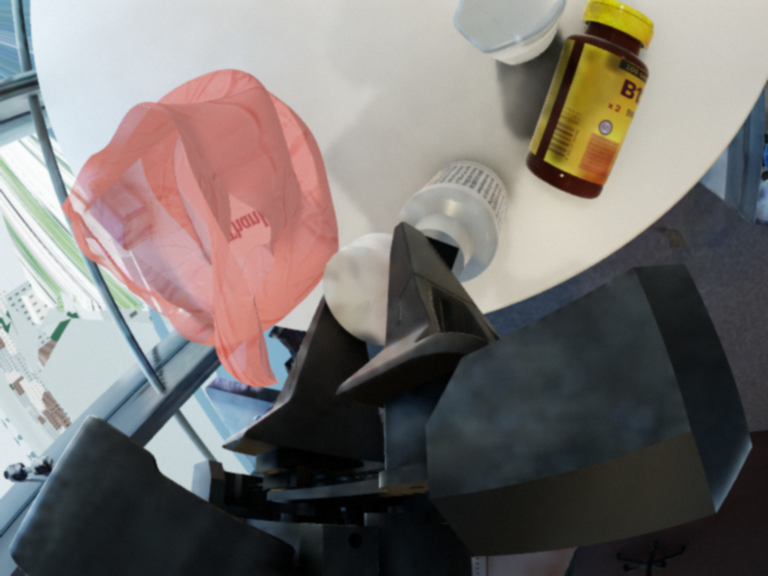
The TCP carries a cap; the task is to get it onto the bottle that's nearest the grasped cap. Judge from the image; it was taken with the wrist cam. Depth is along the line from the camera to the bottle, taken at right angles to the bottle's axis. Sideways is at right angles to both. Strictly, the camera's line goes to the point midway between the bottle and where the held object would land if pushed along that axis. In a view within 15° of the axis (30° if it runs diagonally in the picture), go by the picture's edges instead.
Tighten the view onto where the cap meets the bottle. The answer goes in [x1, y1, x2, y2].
[290, 110, 530, 350]
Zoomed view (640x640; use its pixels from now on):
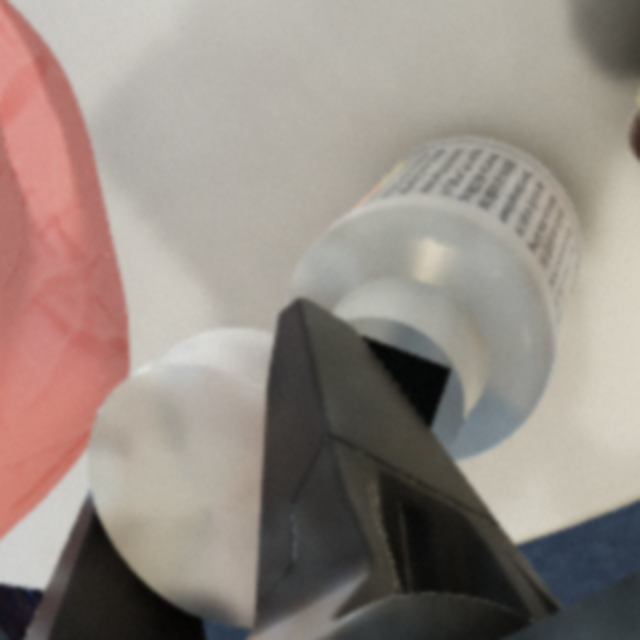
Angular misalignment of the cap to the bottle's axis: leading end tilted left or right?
right
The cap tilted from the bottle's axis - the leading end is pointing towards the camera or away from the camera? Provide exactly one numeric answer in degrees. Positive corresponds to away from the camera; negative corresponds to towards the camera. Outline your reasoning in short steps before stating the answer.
If it were straight, the cap would be seen about 38° from end-on
It's seen about 38° from end-on
Its rear end leans 38 - 38 = 0°
Final answer: 0
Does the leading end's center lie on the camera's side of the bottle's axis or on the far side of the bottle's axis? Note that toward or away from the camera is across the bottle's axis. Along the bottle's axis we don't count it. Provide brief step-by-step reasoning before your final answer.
Leading end at (256, 459), bottle at (380, 397)
Gap along the axis ≈ 42.5 mm
Pushed straight on, it lands at (344, 342)
Its miss has a component of 25.3 px towards the camera
Scale that way ≈ 4.82 px/mm
Offset = 25.3 / 4.82 = 5.2 mm
Final answer: camera's side
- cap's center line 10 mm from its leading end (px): (223, 489)
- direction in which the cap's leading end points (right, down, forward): [0.45, -0.42, 0.78]
